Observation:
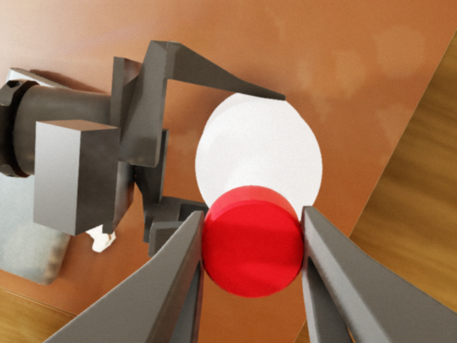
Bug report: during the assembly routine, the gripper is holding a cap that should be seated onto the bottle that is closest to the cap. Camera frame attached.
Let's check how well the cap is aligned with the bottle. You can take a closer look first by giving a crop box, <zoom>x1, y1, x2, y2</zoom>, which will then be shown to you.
<zoom>160, 110, 350, 300</zoom>
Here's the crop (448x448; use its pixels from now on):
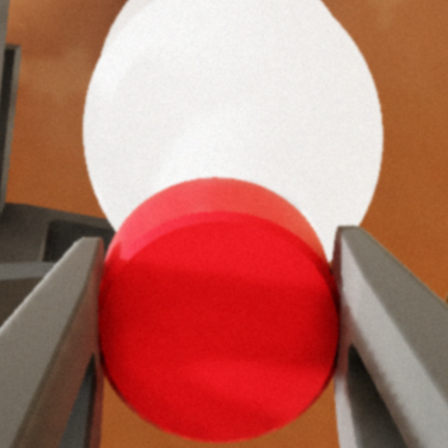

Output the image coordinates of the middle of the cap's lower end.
(215, 285)

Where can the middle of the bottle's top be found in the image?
(249, 255)

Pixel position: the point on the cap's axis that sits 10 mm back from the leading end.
(217, 315)

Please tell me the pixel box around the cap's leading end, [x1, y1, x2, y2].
[102, 176, 329, 388]

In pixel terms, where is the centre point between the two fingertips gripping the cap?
(216, 271)

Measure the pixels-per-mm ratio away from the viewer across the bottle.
6.1

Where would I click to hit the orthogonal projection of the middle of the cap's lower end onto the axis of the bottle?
(256, 295)

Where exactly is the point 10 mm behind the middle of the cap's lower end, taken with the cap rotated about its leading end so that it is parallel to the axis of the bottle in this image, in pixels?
(216, 314)

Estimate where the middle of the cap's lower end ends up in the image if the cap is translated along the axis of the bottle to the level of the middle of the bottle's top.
(213, 246)

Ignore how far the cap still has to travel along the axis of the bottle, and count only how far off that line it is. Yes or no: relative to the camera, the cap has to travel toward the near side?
No

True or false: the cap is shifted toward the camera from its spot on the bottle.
True

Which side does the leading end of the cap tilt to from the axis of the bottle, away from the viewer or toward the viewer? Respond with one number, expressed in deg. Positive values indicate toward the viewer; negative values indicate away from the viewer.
1
